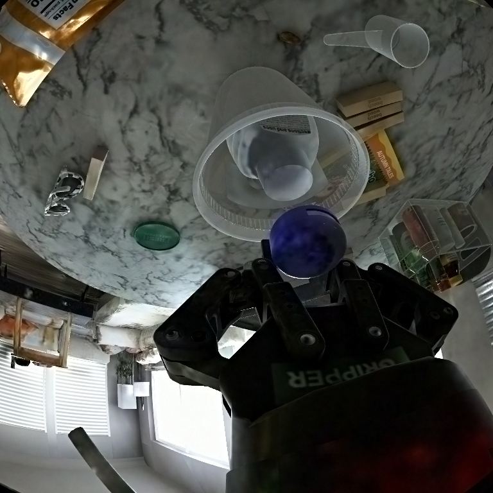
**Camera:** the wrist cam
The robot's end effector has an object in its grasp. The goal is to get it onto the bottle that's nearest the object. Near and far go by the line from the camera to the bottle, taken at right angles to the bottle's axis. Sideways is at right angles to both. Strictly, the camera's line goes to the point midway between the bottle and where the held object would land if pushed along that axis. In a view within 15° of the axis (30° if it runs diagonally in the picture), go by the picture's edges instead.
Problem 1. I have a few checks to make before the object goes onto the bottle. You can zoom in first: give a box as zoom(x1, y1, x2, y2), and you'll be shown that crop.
zoom(200, 120, 360, 280)
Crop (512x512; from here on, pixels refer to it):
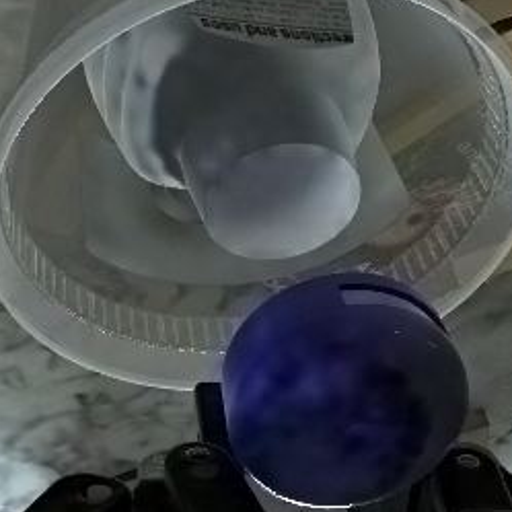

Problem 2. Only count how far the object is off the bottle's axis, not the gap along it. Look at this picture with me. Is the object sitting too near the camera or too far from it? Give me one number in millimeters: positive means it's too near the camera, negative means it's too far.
-9 mm

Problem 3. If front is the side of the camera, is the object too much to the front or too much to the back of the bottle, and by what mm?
Too much to the back, 9 mm.

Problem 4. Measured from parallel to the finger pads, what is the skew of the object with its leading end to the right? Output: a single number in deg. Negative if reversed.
0

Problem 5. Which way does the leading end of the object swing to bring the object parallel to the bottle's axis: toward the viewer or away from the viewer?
Toward

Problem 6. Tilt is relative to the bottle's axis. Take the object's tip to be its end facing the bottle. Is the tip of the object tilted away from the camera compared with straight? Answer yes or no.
yes
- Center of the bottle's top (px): (282, 205)
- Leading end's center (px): (336, 372)
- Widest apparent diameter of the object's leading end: 231 px
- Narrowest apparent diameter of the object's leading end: 179 px
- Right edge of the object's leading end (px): (446, 338)
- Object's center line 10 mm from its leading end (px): (349, 410)
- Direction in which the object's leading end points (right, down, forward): [-0.01, -0.65, 0.76]
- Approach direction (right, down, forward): [-0.11, -0.85, 0.52]
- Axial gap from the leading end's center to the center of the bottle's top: 32 mm
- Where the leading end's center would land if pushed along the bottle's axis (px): (295, 235)
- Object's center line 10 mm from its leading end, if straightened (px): (350, 422)
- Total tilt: 19°
